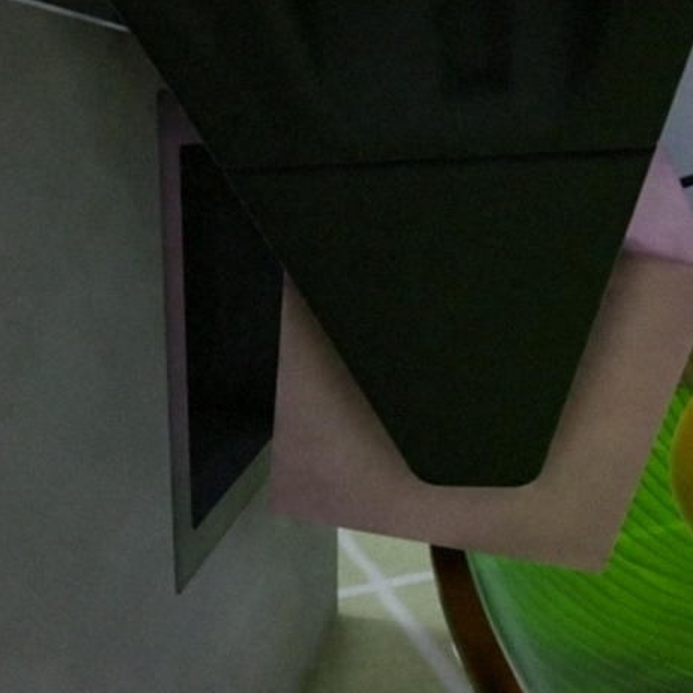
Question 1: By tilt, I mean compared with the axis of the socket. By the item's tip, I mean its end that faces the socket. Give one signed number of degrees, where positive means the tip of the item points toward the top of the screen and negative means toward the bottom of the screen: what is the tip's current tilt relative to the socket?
6
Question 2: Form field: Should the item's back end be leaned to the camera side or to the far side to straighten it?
The back end should be leaned 9° to the camera side.
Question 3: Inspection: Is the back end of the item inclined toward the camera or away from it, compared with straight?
The back end is inclined 9° away from the camera.
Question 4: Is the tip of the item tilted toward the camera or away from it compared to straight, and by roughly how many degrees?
Toward the camera, 9°
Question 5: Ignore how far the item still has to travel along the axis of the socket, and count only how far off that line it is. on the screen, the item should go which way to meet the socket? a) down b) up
a
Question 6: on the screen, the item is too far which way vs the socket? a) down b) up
b
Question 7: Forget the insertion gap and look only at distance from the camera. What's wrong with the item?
Too close to the camera.
